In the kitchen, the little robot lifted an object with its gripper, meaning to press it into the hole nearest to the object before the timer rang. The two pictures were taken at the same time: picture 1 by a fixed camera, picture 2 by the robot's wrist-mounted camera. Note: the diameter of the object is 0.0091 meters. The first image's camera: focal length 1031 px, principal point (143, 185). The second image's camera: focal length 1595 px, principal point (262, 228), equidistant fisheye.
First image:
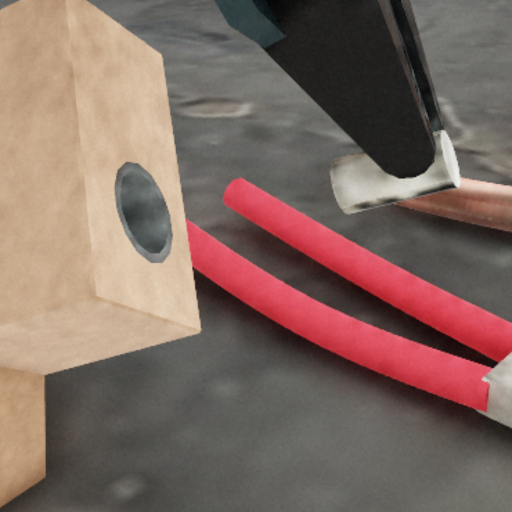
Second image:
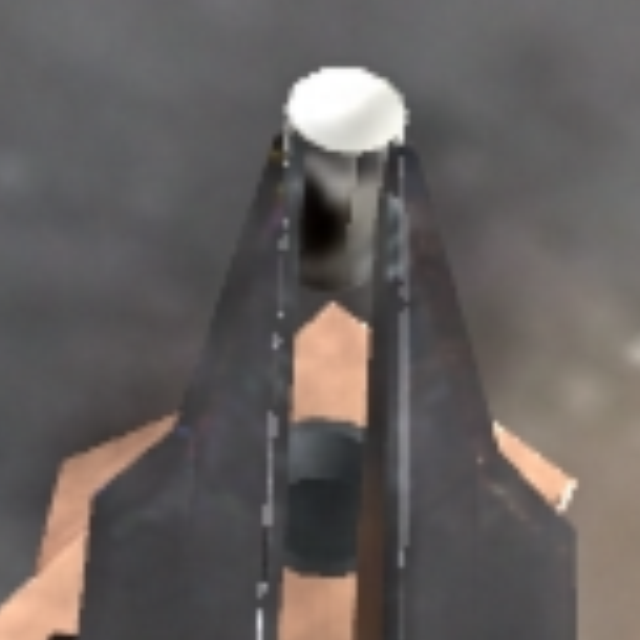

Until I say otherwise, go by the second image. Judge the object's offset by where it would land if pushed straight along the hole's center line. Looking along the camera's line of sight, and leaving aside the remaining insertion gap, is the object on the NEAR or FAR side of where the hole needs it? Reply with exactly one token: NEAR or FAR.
FAR
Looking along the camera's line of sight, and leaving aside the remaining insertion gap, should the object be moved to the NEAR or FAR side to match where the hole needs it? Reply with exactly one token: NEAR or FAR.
NEAR
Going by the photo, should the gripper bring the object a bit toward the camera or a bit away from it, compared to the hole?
A bit toward the camera, 6.9 mm.
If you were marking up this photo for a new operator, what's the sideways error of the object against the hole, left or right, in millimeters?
Left, 2.5 mm
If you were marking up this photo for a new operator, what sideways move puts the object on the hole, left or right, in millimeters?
Right, 2.5 mm
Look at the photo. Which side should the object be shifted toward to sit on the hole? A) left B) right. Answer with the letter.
B
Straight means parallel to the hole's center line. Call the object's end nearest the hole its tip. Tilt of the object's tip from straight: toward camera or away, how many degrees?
Toward, 3°
